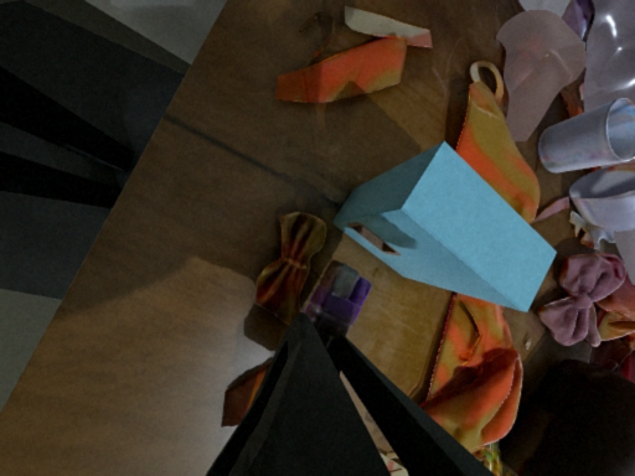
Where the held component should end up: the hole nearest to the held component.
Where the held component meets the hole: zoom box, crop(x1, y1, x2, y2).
crop(250, 200, 430, 380)
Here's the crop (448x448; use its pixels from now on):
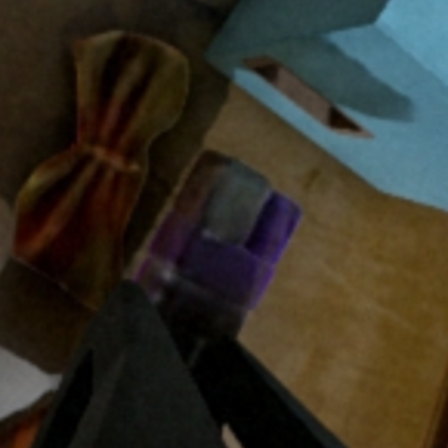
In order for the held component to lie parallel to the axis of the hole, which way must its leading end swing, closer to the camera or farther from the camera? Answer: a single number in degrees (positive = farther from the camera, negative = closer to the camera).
0.7
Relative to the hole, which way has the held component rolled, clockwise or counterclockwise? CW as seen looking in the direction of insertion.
Clockwise
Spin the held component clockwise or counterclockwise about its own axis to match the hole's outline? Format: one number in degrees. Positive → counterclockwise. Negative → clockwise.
11.5
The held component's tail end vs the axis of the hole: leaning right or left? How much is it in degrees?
Right, 4.4°
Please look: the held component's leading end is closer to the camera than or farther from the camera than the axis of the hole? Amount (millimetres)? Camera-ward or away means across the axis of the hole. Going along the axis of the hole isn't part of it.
Unclear from this view: somewhere between 10.0 mm closer and 1.0 mm farther. I'd look again from closer, or from another side.
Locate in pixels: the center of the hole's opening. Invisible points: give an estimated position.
(305, 98)
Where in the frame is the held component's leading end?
(256, 173)
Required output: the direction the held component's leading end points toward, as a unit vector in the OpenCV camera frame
[0.49, -0.86, 0.14]
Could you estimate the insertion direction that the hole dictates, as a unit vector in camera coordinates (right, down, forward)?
[0.56, -0.82, 0.13]
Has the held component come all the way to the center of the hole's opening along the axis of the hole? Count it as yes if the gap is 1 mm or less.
No
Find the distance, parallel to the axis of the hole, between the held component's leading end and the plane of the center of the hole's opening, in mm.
19.5 mm
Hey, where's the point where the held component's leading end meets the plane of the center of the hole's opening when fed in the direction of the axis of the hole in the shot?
(307, 93)
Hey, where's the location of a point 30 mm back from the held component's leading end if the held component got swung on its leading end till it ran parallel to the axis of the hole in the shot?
(171, 305)
